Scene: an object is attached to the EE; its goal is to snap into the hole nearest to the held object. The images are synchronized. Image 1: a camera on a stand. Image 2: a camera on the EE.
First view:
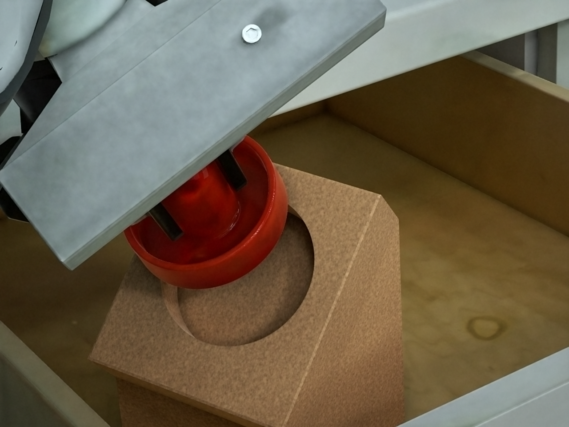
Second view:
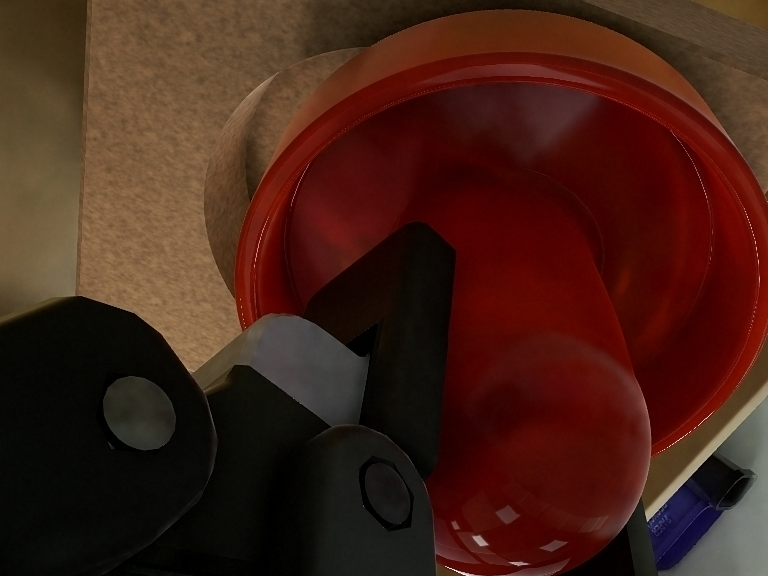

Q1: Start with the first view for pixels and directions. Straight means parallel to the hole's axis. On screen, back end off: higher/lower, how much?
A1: Higher, 8.1°
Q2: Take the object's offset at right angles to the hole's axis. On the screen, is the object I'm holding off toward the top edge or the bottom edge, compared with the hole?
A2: top
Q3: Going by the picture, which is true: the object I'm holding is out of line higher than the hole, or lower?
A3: higher
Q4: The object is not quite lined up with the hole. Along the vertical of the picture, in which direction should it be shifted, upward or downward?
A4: Downward
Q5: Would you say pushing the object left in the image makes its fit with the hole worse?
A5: Yes
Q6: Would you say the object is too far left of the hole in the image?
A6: Yes
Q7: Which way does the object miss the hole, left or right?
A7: left
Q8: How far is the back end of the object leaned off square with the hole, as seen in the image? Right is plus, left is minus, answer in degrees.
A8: 1.6°
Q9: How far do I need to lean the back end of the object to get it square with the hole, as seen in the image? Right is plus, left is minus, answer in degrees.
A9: -1.6°
